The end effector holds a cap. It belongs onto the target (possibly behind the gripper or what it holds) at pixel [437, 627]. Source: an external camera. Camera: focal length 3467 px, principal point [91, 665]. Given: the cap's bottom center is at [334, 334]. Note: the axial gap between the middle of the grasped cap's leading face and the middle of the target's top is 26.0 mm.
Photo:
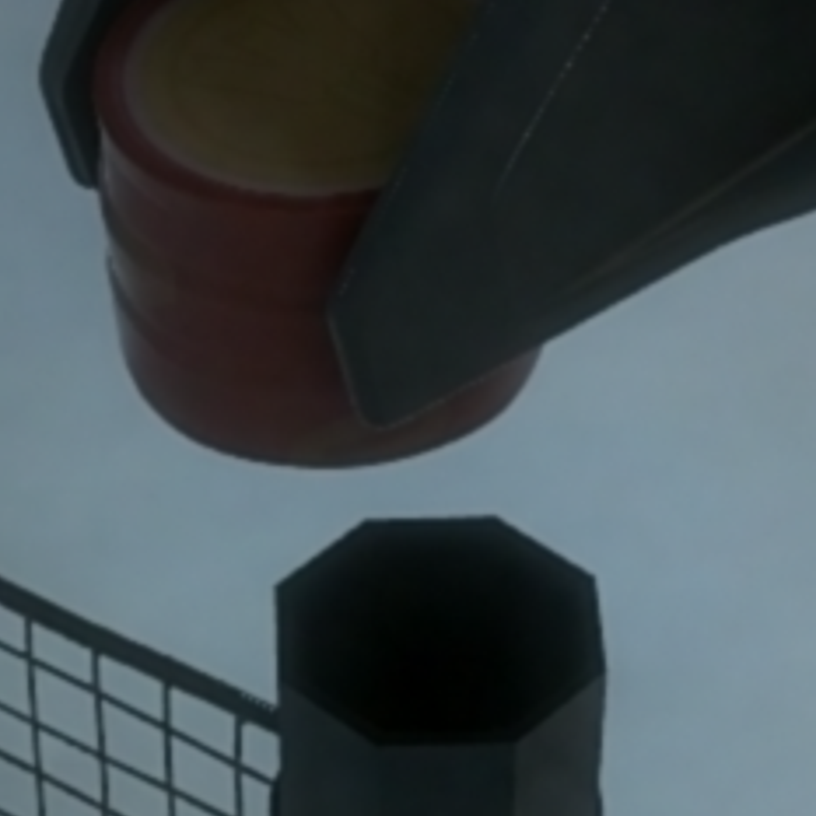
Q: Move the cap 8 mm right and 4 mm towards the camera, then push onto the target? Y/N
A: No. Swing the cap's rear end 2° away from the camera, pivoting on its bottom. Then make that move, and push it straight on.
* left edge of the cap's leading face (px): [117, 339]
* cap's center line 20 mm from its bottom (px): [324, 117]
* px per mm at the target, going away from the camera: 9.1
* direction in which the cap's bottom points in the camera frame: [0.08, 0.68, 0.73]
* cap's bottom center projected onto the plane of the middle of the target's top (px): [337, 590]
